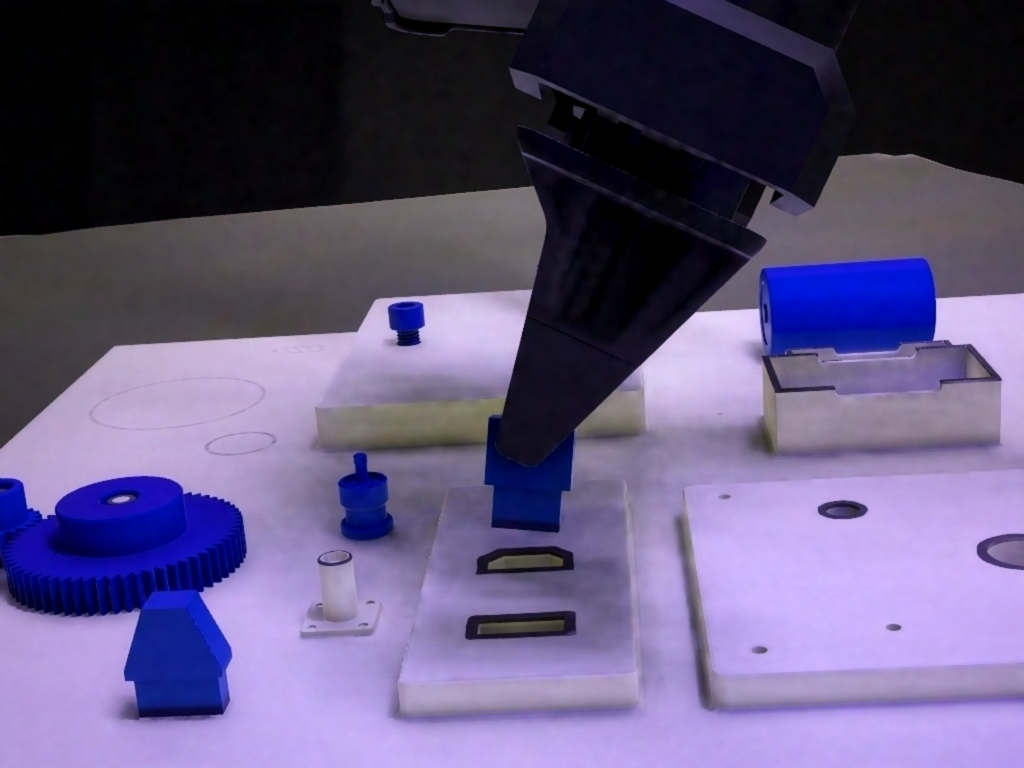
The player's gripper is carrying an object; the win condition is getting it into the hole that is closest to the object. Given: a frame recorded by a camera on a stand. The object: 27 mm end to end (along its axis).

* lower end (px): x=526, y=527
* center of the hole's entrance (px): x=525, y=559
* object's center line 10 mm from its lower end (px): x=528, y=487
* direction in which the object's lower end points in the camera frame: [-0.07, 1.00, 0.05]
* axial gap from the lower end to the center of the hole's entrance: 8.3 mm
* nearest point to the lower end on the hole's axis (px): x=523, y=528
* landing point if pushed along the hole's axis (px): x=528, y=559
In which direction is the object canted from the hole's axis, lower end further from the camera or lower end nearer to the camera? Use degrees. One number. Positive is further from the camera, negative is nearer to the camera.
-14
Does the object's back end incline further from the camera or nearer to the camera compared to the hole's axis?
further
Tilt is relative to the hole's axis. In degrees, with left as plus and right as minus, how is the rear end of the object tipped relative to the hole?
-8°
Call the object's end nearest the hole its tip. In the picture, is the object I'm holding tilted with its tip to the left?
Yes
